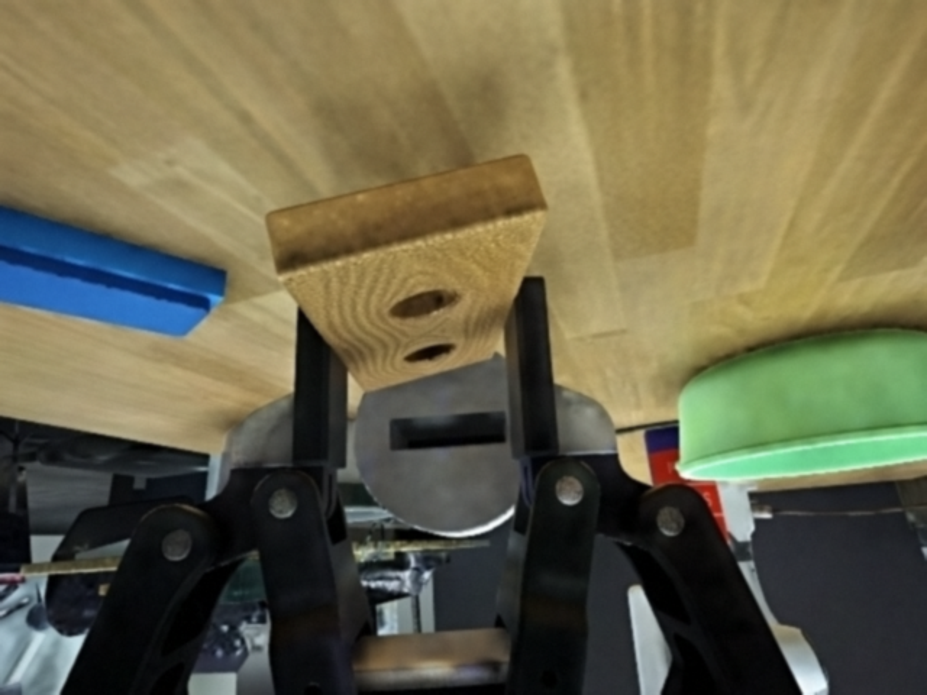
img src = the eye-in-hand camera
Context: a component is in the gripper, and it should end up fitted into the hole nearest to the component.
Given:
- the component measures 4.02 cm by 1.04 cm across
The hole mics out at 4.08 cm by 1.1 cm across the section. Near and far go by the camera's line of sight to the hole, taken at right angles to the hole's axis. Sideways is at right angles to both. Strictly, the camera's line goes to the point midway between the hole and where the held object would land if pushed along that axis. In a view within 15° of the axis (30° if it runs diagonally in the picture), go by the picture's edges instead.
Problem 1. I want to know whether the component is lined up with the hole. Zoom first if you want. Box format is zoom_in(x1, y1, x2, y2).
zoom_in(190, 20, 670, 500)
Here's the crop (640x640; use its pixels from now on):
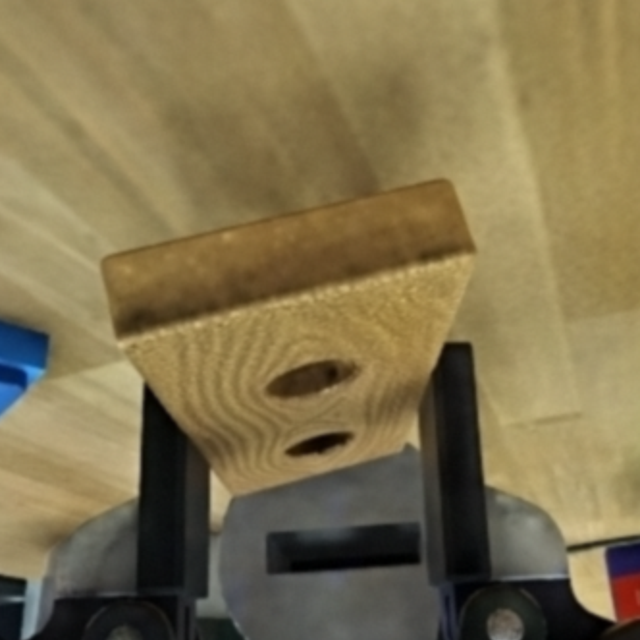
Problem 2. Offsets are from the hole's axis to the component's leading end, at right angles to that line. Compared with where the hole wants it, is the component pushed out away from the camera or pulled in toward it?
Pushed out
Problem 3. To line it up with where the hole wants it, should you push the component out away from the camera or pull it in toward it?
Pull in
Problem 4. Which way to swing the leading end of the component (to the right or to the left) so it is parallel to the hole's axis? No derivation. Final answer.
Right
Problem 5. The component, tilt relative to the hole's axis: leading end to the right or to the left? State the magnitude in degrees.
Left, 3 deg
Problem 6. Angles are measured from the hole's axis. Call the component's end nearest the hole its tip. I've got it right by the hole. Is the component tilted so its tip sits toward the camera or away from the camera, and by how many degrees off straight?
Tip away from the camera, 7°
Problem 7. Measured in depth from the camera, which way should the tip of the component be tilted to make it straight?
Toward the camera
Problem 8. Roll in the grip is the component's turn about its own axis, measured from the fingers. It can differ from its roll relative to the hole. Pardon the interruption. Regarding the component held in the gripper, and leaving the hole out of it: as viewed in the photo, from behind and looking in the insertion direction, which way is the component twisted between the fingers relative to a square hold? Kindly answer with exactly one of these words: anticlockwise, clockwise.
anticlockwise
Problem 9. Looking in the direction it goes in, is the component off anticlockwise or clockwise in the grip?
anticlockwise
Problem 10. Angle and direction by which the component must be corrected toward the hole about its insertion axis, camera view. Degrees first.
13° clockwise
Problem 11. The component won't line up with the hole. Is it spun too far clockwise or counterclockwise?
It's spun 13° too far counterclockwise.
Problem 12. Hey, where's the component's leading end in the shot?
(313, 453)
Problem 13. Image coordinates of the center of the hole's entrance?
(344, 548)
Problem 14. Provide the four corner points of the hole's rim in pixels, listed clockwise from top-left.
(265, 533), (421, 521), (424, 563), (266, 575)
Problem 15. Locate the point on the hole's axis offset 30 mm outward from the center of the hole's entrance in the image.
(332, 519)
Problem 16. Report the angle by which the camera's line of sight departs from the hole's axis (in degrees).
13 deg
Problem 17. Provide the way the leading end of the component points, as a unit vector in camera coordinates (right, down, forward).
[-0.04, 0.26, 0.96]
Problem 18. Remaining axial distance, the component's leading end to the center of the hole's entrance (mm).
Hard to tell from nearly end-on: roughly 25 to 45 mm. A side view would settle it.
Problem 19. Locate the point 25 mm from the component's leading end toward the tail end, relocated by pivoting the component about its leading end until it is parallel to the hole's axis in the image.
(296, 411)
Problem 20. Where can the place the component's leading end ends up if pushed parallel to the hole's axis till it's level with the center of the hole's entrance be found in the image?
(327, 490)
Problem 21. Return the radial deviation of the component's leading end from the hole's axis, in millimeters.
16.1 mm
